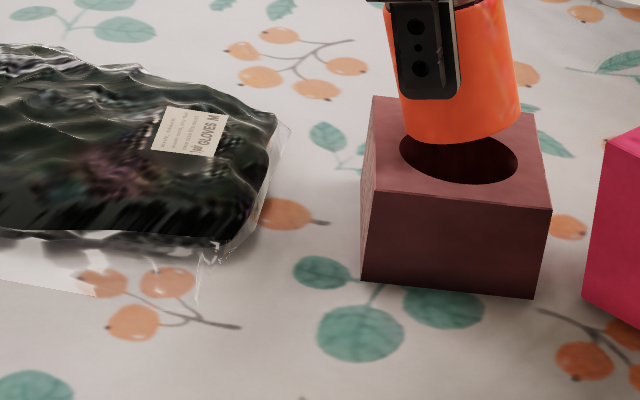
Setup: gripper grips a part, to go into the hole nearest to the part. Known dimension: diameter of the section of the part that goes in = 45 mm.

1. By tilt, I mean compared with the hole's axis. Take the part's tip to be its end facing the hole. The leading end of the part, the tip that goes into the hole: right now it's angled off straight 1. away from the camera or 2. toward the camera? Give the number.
2

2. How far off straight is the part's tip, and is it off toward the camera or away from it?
3°, toward the camera

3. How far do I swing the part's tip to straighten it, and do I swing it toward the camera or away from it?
3°, away from the camera

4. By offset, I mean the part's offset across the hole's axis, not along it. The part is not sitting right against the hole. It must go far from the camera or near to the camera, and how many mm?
Near to the camera, by 10.6 mm.

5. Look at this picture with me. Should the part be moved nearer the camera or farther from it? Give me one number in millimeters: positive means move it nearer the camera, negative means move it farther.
+10.6 mm

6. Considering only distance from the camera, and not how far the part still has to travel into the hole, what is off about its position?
It is too far from the camera

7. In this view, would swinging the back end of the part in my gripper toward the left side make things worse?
Yes

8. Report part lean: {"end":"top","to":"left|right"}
{"end":"top","to":"left"}
